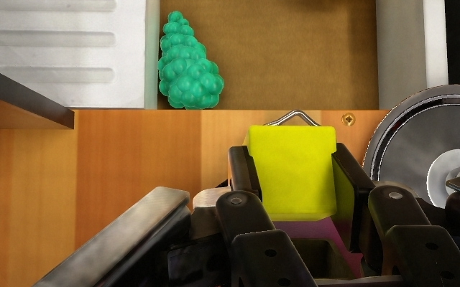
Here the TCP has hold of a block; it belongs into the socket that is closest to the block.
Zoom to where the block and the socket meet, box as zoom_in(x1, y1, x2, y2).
zoom_in(180, 27, 440, 287)
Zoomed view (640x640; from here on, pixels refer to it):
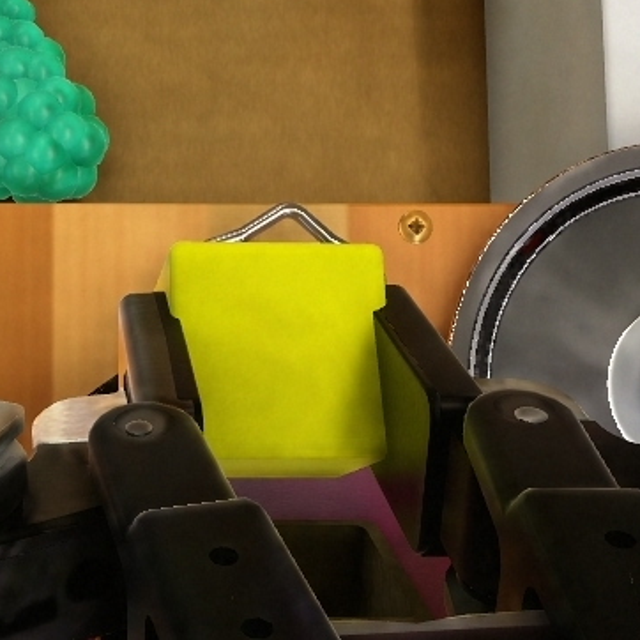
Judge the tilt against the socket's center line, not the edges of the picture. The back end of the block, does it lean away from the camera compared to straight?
Yes
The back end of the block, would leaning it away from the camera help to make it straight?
No
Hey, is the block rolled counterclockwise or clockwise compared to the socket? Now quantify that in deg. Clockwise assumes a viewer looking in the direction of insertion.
counterclockwise, 2°
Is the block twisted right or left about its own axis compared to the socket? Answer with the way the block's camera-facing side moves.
right
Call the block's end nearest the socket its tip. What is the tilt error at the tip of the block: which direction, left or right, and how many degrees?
Right, 5°
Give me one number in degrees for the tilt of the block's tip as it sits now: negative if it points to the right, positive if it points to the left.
-5°
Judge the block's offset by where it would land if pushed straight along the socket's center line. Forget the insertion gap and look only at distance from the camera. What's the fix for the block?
Move it away from the camera.
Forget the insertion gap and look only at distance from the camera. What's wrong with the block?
Too close to the camera.
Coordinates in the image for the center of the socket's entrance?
(282, 566)
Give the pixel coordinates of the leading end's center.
(265, 469)
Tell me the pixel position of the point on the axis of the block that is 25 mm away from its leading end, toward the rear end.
(259, 296)
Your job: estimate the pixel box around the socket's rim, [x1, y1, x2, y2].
[167, 523, 418, 618]
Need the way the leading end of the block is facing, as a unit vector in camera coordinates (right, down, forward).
[0.01, 0.97, -0.25]
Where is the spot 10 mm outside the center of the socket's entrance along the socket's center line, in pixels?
(285, 503)
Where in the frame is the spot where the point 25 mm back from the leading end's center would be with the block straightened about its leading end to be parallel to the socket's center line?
(274, 294)
